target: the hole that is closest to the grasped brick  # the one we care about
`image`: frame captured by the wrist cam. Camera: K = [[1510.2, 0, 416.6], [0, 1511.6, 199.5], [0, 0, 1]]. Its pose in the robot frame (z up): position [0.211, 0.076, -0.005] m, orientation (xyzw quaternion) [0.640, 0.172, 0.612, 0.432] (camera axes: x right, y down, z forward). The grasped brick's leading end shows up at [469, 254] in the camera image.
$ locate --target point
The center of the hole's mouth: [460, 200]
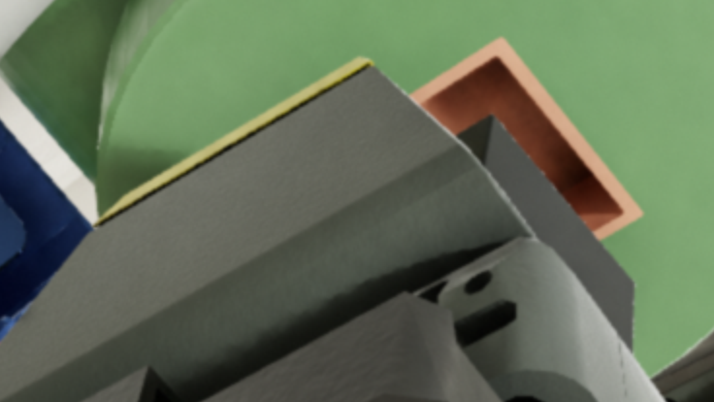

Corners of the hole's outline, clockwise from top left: [287, 188], [497, 54], [625, 213], [428, 328]
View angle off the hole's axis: 39°
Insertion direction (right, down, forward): [-0.11, -0.62, 0.78]
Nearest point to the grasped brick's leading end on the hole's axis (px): [472, 253]
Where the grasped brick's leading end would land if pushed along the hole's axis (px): [457, 202]
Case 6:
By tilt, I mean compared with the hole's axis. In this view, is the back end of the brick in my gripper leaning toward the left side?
Yes
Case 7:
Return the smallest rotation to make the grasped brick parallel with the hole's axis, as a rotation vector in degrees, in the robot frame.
[-4, 12, -7]
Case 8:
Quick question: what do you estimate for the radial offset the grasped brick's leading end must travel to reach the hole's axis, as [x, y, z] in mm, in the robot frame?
[0.1, 0.4, 0.1]
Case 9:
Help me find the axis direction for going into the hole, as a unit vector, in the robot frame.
[0.89, 0.00, -0.45]
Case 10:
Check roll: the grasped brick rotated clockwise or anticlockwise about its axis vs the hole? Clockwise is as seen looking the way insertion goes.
Anticlockwise
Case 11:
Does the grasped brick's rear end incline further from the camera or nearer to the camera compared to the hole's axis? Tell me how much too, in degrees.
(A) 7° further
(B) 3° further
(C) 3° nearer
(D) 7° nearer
D
